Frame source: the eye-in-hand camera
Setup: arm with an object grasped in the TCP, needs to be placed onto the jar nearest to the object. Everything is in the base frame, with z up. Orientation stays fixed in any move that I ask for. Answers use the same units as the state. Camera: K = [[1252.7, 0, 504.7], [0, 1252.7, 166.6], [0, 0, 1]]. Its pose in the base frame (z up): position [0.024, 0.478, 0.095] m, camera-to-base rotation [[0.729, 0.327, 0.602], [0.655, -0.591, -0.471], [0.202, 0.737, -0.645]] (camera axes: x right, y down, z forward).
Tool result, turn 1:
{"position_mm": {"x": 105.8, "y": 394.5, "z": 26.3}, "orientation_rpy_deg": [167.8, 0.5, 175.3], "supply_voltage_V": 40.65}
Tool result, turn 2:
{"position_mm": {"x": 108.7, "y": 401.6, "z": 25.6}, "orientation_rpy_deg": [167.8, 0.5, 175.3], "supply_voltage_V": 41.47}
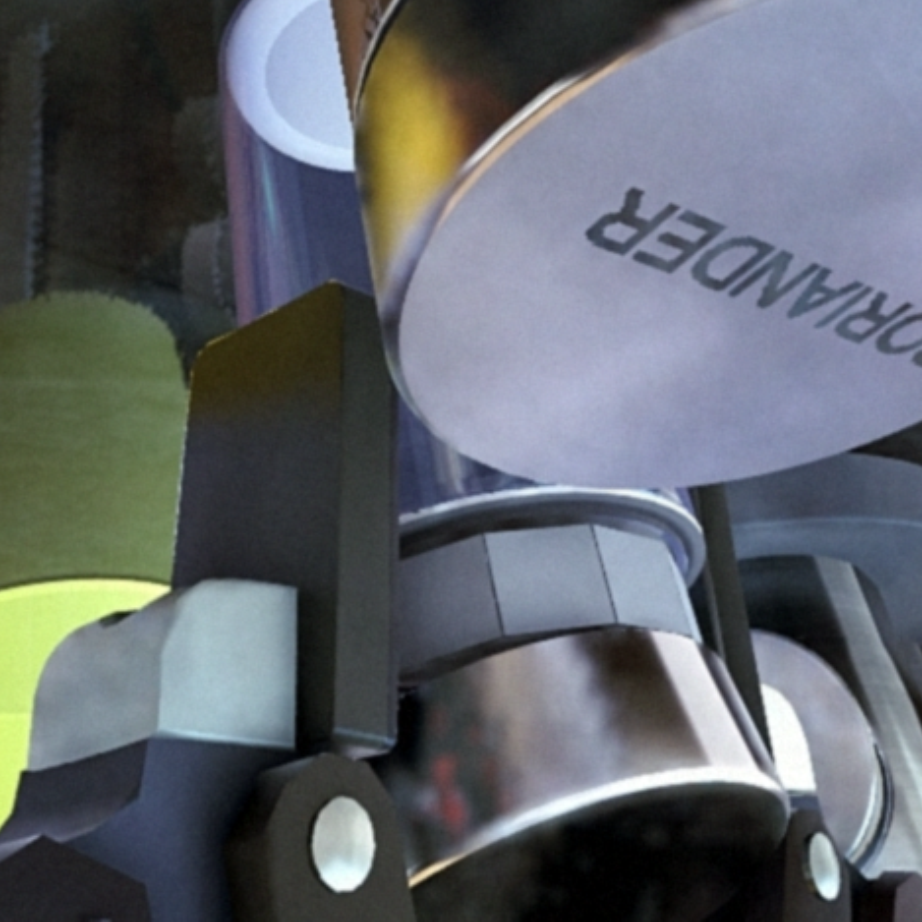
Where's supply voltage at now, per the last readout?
41.47 V
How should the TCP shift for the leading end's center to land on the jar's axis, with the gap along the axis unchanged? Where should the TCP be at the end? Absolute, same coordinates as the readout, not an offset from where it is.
{"x": 109.6, "y": 403.0, "z": 25.6}
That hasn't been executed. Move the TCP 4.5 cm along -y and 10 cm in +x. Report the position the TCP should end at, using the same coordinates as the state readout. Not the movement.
{"x": 208.7, "y": 356.6, "z": 25.6}
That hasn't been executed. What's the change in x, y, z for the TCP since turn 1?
{"x": 2.9, "y": 7.1, "z": -0.7}
